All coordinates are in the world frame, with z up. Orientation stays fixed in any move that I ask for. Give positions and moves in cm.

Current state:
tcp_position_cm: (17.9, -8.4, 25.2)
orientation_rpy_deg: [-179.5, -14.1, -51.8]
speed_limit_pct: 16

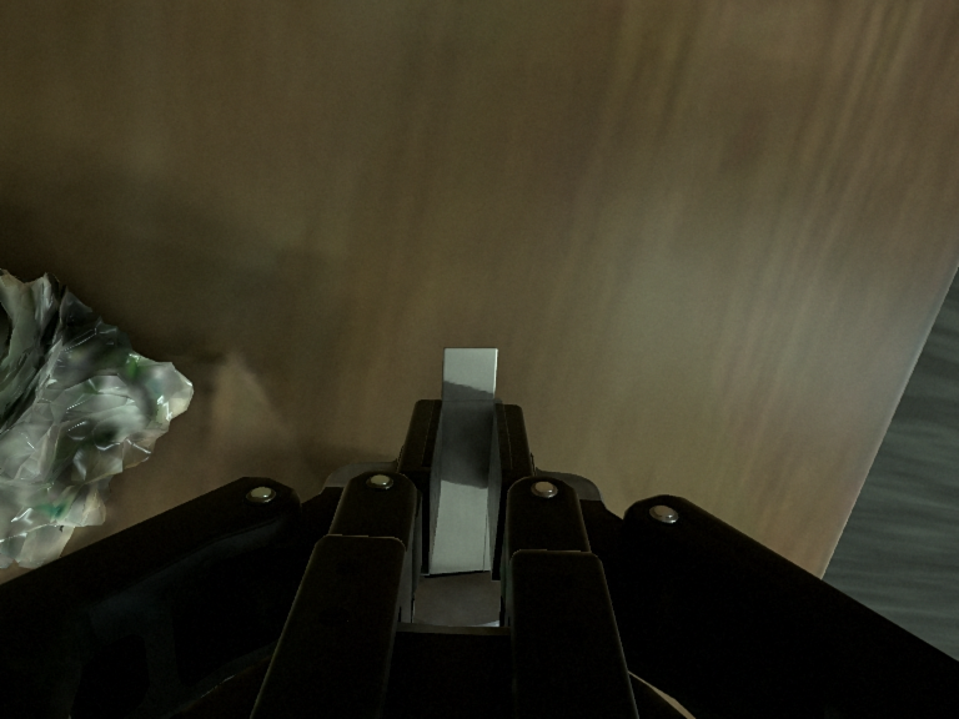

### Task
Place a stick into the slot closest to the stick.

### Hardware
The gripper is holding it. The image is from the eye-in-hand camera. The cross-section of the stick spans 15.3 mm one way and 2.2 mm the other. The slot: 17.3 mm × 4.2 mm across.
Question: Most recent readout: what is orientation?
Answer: [-179.5, -14.1, -51.8]
